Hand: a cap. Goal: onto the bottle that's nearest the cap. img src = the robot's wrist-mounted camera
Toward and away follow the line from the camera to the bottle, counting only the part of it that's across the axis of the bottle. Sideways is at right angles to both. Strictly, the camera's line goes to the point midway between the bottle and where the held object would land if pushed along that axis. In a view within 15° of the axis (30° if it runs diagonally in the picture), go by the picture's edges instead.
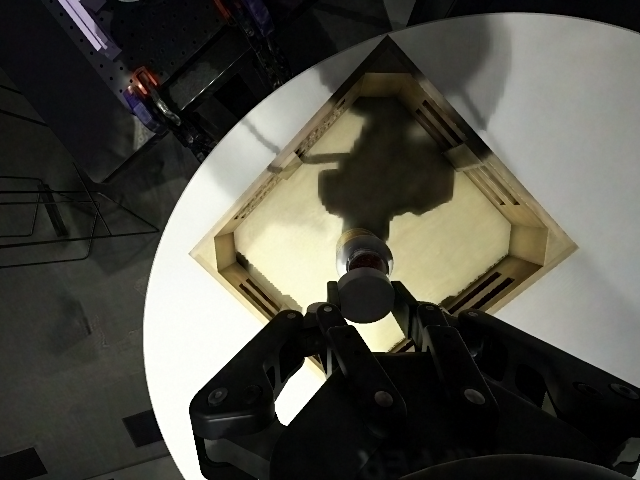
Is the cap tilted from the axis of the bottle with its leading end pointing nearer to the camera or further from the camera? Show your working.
If it were straight, the cap would be seen about 22° from end-on
It's seen about 38° from end-on
Its back end leans 38 - 22 = 16° further from the camera, so its leading end points nearer to the camera
Answer: Nearer

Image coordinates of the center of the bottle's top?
[368, 271]

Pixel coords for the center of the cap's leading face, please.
[363, 291]

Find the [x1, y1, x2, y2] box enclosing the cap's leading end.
[334, 267, 391, 313]

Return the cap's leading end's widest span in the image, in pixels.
57

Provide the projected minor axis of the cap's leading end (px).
46

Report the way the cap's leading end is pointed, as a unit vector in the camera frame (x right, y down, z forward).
[0.00, -0.41, 0.91]

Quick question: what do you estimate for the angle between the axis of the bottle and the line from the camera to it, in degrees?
19

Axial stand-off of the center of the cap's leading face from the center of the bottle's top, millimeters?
Hard to tell from this far: roughly 26 to 47 mm. A closer look would help.

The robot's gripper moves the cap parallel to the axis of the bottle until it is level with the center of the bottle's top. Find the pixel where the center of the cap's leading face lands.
[357, 275]

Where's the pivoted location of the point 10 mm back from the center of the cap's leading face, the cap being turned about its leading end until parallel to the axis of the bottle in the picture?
[364, 297]
